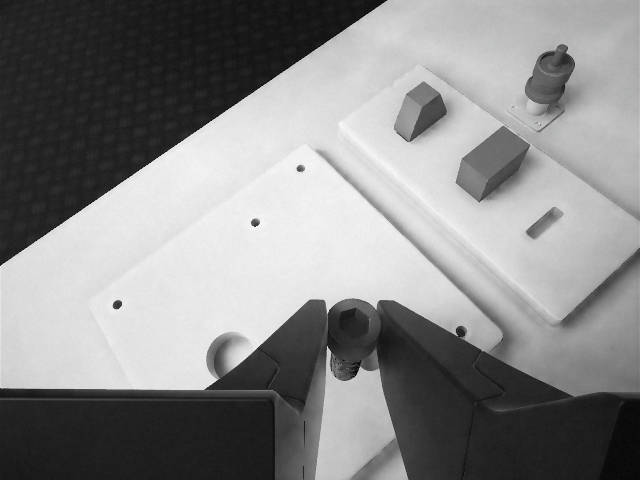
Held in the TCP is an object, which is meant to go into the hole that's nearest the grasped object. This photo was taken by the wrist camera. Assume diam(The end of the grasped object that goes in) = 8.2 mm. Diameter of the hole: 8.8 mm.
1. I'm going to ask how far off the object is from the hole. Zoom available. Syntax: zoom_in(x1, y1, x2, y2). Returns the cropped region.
zoom_in(270, 310, 410, 450)
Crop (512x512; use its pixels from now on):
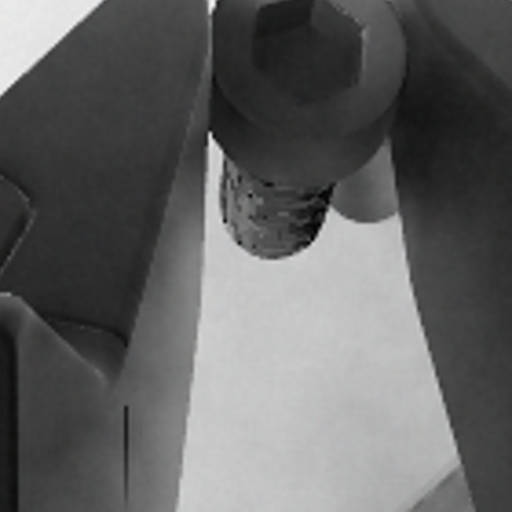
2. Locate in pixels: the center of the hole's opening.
x=368, y=172
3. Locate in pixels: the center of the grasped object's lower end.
x=271, y=205
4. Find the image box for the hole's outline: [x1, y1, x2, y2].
[319, 124, 416, 222]
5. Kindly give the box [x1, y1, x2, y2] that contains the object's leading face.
[217, 154, 325, 259]
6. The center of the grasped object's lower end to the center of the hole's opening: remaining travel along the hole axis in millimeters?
Can't tell exactly from nearly end-on: about 20 to 36 mm. A look from the side would settle it.
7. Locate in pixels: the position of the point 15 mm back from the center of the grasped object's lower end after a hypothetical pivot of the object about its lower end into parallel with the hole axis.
x=253, y=170
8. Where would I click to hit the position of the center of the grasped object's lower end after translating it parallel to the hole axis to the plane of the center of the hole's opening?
x=294, y=250
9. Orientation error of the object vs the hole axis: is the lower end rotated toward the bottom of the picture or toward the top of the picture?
down
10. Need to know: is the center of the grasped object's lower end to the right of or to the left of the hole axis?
left
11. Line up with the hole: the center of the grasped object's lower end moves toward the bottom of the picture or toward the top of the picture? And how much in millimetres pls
6.8 mm up
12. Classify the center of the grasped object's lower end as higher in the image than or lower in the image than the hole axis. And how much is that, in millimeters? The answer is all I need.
6.8 mm lower
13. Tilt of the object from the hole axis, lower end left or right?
left
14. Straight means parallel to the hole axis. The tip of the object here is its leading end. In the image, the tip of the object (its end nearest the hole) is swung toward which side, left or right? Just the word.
left
